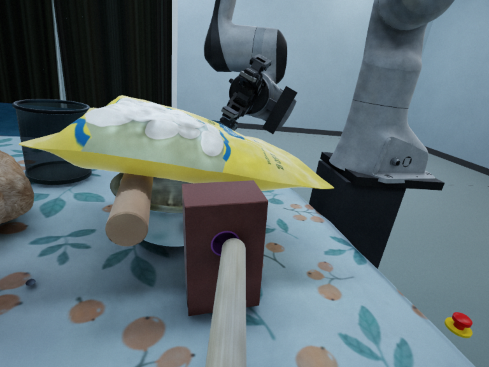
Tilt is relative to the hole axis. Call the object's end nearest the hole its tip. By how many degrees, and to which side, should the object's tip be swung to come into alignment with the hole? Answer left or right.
11 degrees, left
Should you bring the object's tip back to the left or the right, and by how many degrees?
The left, 11°
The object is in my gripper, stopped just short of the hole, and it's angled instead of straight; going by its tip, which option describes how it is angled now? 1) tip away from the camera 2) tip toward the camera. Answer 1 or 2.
1
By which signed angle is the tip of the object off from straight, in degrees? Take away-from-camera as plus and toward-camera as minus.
+10°
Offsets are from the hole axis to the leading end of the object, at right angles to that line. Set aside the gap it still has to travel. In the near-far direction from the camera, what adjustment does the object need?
Move it nearer the camera.
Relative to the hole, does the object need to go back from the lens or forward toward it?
Forward toward the lens, 3 mm.
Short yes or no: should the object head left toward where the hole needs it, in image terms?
Yes
